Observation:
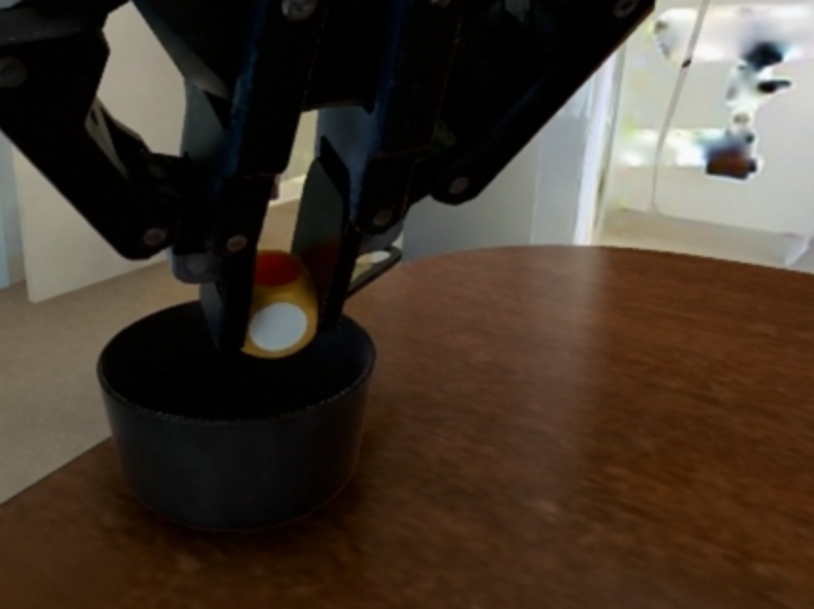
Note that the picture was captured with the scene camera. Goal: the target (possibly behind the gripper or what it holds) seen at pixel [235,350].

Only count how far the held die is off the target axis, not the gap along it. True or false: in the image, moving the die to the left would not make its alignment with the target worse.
True
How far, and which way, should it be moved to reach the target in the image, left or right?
9.6 mm left
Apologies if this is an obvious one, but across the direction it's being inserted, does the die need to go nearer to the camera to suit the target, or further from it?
further
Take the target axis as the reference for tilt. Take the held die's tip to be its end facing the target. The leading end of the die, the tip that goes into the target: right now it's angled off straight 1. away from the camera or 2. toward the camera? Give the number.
1
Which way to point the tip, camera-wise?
Toward the camera.
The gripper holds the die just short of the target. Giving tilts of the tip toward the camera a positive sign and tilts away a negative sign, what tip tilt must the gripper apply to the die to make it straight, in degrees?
+14°
